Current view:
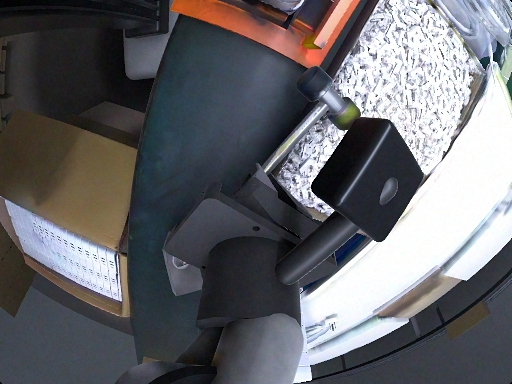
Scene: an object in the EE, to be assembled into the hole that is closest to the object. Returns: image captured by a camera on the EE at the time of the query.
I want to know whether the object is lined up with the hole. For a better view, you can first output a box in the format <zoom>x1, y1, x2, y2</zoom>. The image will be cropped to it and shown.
<zoom>120, 210, 220, 310</zoom>
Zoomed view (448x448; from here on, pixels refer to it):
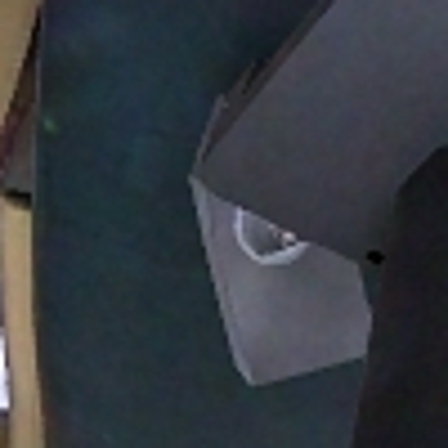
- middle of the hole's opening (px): (274, 225)
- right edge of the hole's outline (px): (306, 225)
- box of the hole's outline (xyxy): [241, 191, 306, 258]
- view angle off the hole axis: 14°
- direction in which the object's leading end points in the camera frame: [-0.63, 0.67, 0.40]
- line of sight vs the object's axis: 40°

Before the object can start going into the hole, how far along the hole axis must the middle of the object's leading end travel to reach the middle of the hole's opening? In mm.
Can't tell exactly from nearly end-on: probably 4 to 36 mm. A look from the side would settle it.
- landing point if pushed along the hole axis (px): (274, 227)

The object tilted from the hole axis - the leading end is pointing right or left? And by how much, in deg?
Unclear from this view: probably between 50° left and 26° right. A closer look or another angle would help.

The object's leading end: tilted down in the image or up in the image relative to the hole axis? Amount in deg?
Unclear from this view: probably between 5° up and 71° down. A closer look or another angle would help.

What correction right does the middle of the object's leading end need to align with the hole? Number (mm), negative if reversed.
-0.1
